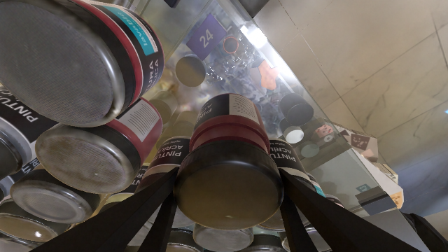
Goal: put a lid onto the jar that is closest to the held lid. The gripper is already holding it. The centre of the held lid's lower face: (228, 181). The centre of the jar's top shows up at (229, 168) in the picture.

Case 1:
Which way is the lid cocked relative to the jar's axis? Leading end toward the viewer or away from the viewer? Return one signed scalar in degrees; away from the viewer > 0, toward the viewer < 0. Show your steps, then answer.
Leading end at (228, 181)
10 mm back along its center line: (228, 194)
If it were straight, that would be at (228, 194)
The difference has a component of 0.7 px toward the viewer
At about 0.96 px/mm, that's 0.7 / 0.96 = 0.7 mm
Its tail end leans asin(0.7 / 10) = 4° that way, so its leading end points away from the viewer
Answer: 4
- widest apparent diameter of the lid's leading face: 101 px
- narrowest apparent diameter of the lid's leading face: 73 px
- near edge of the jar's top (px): (229, 135)
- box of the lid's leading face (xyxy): [178, 140, 278, 212]
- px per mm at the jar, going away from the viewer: 0.9
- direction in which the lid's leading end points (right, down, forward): [0.02, -0.47, 0.88]
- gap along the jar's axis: 11.6 mm
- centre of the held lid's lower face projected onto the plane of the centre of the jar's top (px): (228, 169)
